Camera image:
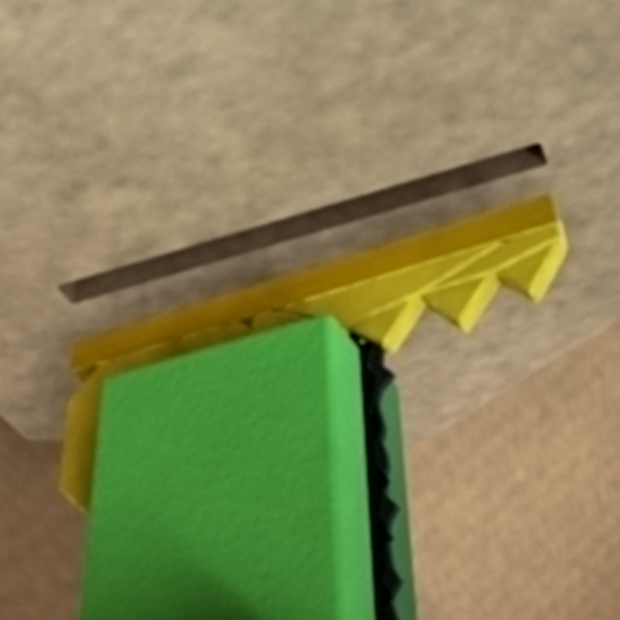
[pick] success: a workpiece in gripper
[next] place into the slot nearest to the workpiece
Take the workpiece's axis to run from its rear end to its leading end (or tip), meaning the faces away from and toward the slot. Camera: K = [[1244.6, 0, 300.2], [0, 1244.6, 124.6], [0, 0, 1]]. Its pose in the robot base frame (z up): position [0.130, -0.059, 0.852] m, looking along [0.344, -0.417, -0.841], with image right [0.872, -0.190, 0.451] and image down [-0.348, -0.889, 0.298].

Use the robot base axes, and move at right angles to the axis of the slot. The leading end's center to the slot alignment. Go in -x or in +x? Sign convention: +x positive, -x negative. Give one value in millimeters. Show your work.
Move right ≈ -0.1 mm, along [0.91, -0.09, 0.40]
Move away from the camera ≈ 0.5 mm, along [0.08, -0.92, -0.39]
x: -0.1 × 0.91 + 0.5 × 0.08 = -0.1 mm
=> -0.1

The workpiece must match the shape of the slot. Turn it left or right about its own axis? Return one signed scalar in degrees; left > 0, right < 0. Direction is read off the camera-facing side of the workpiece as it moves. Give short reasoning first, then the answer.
Across its leading end, its midline runs from (79, 348) to (555, 199)
Matched to the slot, that would run from (65, 334) to (562, 217)
So it's rolled about 6° left
=> -6

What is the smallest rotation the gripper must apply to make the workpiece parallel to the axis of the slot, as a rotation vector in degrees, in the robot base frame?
[0, 3, 2]

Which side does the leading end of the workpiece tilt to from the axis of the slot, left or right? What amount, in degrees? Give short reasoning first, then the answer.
Leading end at (302, 278)
10 mm back along its center line: (306, 369)
If it were straight, that would be at (313, 369)
The difference has a component of 7.3 px left
At about 11.16 px/mm, that's 7.3 / 11.16 = 0.7 mm
Its rear end leans asin(0.7 / 10) = 4° that way, so its leading end points right
=> right, 4 deg

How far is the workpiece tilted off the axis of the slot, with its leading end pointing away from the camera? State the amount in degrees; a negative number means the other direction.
1

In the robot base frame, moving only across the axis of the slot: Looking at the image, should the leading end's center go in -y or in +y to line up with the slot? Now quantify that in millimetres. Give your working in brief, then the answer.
Move right ≈ -0.1 mm, along [0.91, -0.09, 0.40]
Move away from the camera ≈ 0.5 mm, along [0.08, -0.92, -0.39]
y: -0.1 × -0.09 + 0.5 × -0.92 = -0.5 mm
=> -y, 0.5 mm

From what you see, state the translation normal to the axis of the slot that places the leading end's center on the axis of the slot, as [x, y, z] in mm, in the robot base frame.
[-0.1, -0.4, -0.2]
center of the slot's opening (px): (295, 227)
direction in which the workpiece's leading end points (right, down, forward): [-0.03, -0.73, 0.69]
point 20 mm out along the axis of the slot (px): (316, 405)
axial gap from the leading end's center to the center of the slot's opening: 6.7 mm
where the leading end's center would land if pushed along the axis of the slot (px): (296, 224)
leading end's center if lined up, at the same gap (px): (301, 281)
